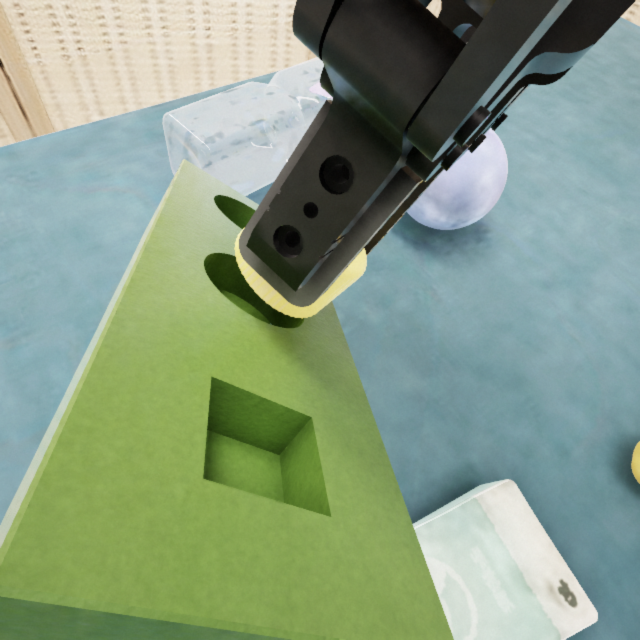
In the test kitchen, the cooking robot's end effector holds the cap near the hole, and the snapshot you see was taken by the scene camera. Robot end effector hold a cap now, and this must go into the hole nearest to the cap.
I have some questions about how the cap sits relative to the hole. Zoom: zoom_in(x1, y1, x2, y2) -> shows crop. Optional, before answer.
zoom_in(140, 160, 370, 390)
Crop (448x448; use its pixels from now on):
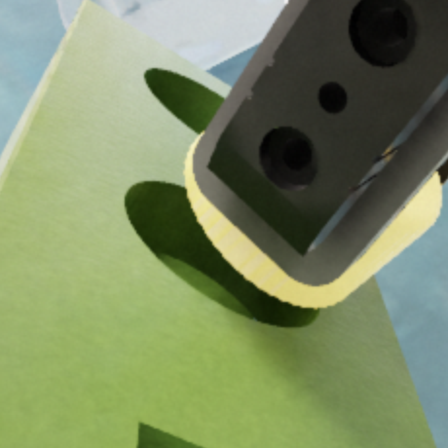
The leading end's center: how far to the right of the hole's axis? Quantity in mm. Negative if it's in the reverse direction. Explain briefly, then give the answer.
Leading end at (273, 218), hole at (227, 251)
Gap along the axis ≈ 6.2 mm
Pushed straight in, it lands at (249, 252)
Its miss has a component of 19.2 px to the right
Scale that way ≈ 7.17 px/mm
Offset = 19.2 / 7.17 = 2.7 mm
Final answer: 2.7
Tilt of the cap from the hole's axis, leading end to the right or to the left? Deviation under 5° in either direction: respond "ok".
Left
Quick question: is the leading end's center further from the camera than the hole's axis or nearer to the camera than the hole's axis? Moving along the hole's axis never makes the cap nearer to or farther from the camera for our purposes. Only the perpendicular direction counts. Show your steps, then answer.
Leading end at (273, 218), hole at (227, 251)
Gap along the axis ≈ 6.2 mm
Pushed straight in, it lands at (249, 252)
Its miss has a component of 12.2 px further from the camera
Scale that way ≈ 2.68 px/mm
Offset = 12.2 / 2.68 = 4.6 mm
Final answer: Further
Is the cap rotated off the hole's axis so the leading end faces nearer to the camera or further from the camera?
Further
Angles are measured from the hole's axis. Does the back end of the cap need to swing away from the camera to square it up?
Yes
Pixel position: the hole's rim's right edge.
(319, 314)
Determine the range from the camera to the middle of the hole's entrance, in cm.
12.1 cm
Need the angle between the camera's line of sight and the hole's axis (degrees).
67
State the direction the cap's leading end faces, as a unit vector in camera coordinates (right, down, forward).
[-0.66, 0.51, 0.54]
